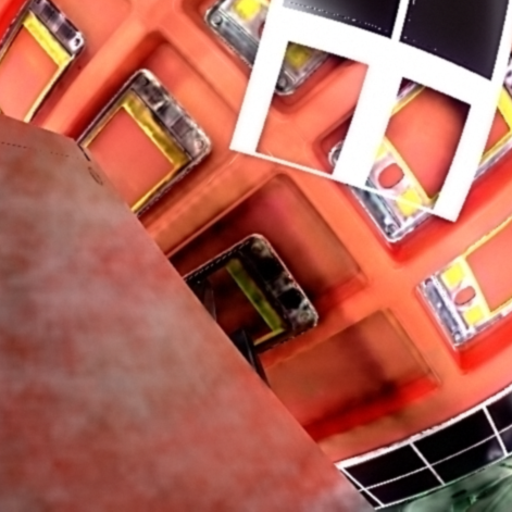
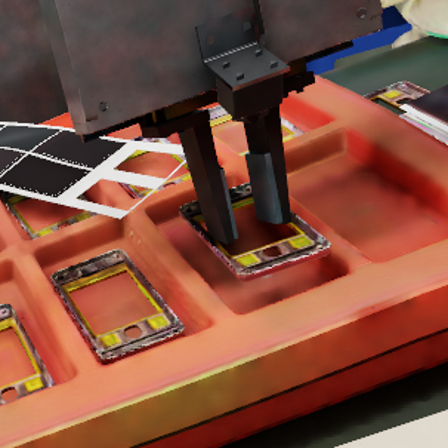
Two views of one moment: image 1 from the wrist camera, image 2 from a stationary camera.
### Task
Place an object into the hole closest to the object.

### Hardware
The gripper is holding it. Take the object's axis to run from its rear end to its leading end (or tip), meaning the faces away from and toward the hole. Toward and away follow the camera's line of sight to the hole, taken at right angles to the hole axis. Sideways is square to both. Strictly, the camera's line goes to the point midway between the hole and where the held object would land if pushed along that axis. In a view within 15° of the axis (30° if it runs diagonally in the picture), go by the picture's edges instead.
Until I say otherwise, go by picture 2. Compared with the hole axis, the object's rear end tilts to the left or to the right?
Left
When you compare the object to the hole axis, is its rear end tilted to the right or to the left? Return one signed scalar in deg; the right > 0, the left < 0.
-3
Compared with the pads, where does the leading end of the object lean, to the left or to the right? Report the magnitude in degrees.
Hard to tell from this view: probably between 31° left and 8° right. A closer look or another angle would help.
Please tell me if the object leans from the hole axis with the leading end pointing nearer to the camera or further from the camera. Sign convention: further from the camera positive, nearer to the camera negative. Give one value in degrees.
-4
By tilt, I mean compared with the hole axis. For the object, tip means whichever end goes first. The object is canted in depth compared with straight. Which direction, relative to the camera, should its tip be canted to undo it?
Away from the camera
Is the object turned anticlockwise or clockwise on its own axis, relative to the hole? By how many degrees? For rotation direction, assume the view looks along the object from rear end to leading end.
Clockwise, 5°
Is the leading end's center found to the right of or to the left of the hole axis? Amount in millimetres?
Right, 6.7 mm
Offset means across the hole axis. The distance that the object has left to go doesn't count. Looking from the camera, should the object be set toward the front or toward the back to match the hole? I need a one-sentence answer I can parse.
It should be set toward the back.
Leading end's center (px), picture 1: (203, 324)
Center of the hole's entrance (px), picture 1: (215, 304)
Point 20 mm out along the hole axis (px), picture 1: (202, 329)
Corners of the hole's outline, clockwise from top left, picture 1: (94, 311), (280, 163), (374, 283), (171, 391)
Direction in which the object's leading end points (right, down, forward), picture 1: [0.26, -0.22, 0.94]
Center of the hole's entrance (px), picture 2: (236, 236)
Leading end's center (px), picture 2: (248, 232)
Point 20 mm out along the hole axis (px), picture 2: (235, 205)
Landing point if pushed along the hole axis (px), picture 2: (249, 241)
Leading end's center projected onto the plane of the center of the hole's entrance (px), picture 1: (206, 317)
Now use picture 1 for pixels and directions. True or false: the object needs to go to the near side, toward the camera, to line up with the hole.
True
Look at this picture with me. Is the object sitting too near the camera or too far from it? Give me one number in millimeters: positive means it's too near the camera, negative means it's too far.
-9.2 mm
